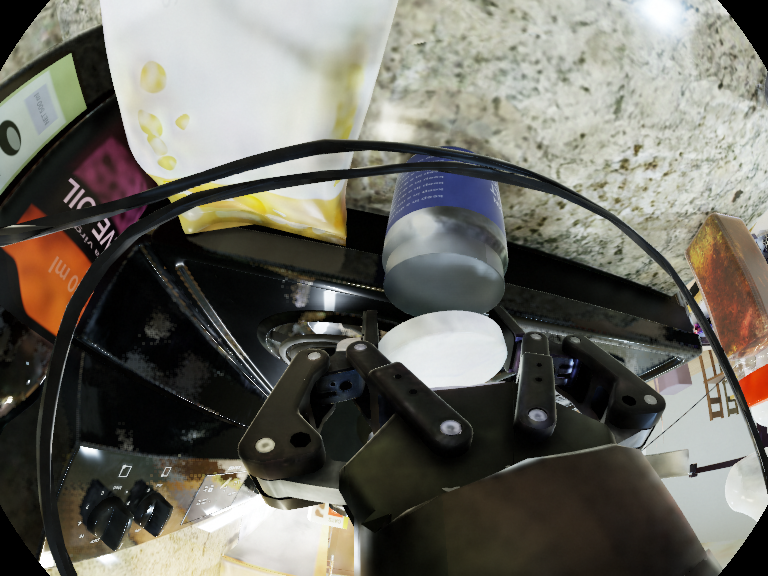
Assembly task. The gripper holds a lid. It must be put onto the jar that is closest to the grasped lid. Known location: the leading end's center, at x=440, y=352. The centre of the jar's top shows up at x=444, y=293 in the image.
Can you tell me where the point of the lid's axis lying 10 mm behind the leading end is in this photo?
x=443, y=369

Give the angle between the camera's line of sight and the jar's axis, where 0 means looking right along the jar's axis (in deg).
57

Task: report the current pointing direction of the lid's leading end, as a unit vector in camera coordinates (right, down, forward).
[-0.04, -0.71, 0.70]

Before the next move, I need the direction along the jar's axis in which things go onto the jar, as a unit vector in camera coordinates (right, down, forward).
[0.14, -0.83, 0.54]

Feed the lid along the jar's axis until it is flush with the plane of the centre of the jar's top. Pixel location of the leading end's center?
x=442, y=316

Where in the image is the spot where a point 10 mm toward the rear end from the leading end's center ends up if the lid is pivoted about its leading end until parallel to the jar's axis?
x=438, y=370

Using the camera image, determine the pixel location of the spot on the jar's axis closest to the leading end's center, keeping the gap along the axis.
x=442, y=332

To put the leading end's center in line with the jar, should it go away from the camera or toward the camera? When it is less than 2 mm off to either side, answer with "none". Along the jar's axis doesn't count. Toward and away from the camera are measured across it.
toward

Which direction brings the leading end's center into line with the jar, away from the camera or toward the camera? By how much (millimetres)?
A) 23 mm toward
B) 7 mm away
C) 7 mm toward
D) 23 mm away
A

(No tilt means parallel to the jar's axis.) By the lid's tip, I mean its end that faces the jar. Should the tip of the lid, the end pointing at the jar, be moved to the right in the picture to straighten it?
Yes

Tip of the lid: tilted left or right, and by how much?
Left by 12°

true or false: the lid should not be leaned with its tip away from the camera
true

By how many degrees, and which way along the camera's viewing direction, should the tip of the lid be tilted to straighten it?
10° toward the camera

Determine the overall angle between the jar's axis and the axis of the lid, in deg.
16
